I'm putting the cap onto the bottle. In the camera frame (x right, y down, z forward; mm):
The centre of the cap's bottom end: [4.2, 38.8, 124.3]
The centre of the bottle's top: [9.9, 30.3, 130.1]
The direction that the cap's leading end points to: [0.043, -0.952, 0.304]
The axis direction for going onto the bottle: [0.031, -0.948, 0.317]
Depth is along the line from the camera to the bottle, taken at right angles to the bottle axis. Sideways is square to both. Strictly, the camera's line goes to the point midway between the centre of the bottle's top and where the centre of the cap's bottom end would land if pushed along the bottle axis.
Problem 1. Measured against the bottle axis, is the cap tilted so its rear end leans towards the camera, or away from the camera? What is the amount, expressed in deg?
1 deg away
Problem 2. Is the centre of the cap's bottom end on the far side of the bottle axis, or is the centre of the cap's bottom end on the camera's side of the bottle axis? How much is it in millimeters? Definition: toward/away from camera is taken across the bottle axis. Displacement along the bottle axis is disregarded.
3.0 mm to the camera's side
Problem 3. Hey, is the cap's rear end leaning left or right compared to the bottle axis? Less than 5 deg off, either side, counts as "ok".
ok
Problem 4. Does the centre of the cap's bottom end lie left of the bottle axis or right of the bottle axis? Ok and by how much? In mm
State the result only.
5.3 mm left
